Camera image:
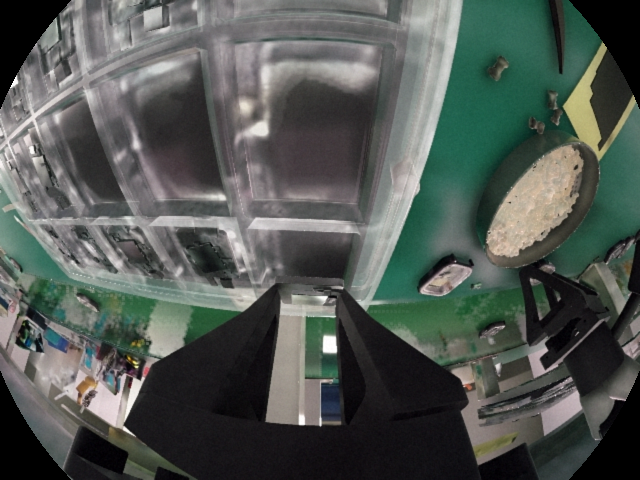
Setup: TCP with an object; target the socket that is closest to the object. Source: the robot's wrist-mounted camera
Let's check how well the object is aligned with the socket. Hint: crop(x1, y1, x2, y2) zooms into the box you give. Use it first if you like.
crop(200, 150, 430, 380)
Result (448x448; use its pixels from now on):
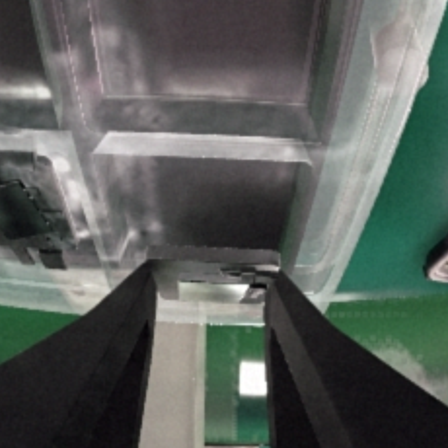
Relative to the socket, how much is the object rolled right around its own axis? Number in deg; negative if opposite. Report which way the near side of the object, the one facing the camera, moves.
0
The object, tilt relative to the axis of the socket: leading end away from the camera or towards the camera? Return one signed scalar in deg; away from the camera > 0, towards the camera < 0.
-14
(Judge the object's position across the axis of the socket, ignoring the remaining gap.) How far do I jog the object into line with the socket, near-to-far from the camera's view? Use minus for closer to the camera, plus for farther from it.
-2 mm
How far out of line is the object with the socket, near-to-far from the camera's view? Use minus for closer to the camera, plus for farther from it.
+2 mm
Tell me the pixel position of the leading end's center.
[212, 272]
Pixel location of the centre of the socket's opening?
[203, 249]
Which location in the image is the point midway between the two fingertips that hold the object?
[211, 284]
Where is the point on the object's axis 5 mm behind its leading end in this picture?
[211, 292]
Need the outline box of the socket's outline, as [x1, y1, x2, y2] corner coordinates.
[93, 154, 316, 308]
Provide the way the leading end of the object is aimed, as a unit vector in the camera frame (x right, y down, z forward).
[0.03, -0.88, 0.48]
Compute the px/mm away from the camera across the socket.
2.2
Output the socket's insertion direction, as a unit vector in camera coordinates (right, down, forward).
[0.01, -0.73, 0.68]
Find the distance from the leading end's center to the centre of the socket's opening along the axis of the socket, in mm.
6 mm
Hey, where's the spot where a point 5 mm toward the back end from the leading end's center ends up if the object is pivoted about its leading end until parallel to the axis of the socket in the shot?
[211, 290]
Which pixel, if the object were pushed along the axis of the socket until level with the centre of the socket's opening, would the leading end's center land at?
[213, 253]
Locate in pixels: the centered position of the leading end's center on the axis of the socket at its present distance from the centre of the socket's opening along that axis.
[202, 268]
